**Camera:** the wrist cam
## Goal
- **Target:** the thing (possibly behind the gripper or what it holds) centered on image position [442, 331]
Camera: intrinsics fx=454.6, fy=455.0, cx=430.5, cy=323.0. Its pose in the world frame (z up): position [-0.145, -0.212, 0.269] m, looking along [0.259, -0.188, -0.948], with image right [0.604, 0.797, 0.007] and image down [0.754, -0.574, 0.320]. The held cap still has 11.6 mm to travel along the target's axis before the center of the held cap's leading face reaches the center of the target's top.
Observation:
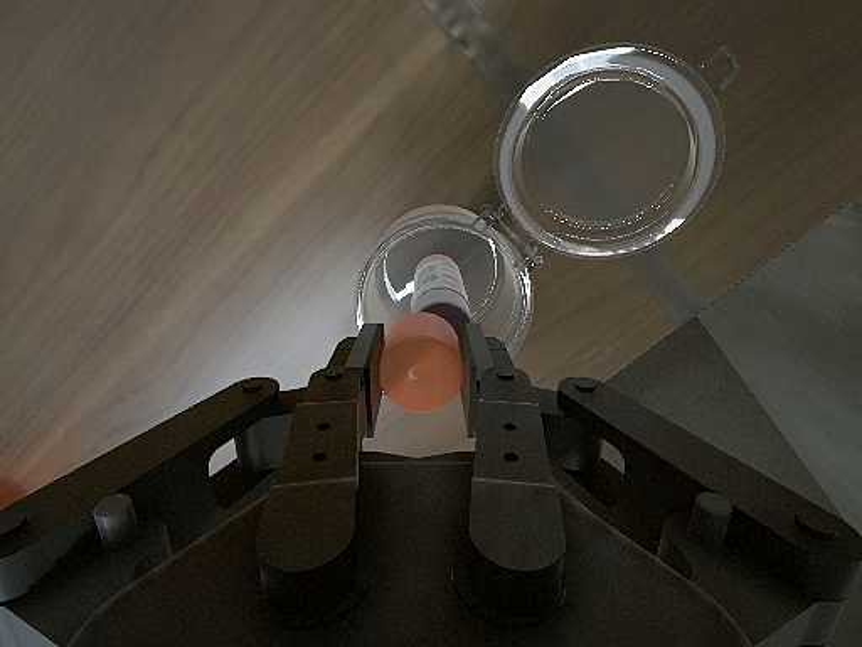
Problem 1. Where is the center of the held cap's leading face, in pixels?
(422,347)
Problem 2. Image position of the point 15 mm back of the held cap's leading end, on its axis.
(421,364)
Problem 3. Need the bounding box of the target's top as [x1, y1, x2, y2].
[410, 300, 474, 361]
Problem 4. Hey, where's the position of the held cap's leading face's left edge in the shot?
(384,348)
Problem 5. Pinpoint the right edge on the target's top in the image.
(474,330)
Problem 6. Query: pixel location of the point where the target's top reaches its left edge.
(409,332)
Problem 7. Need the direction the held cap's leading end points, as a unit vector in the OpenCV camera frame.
[-0.01, -0.32, 0.95]
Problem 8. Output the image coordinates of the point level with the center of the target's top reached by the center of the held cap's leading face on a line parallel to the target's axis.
(422,336)
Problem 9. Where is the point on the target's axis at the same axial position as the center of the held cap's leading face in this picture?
(443,342)
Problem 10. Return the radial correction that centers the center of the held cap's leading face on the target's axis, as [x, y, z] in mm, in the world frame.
[3.0, 7.4, 0.0]
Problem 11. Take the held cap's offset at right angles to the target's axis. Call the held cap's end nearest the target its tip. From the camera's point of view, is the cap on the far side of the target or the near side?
The far side
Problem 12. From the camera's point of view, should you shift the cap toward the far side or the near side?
The near side
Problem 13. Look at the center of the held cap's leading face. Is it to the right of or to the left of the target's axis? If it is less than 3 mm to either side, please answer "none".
Left
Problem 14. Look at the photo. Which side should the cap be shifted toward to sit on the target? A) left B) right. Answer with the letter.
B
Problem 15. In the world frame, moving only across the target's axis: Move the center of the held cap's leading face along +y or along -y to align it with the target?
+y
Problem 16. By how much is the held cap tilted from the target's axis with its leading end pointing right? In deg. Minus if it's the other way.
0
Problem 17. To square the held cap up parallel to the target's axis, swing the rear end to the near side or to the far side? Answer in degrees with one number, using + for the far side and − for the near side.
0
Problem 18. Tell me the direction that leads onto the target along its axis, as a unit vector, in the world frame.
[0.00, 0.00, -1.00]
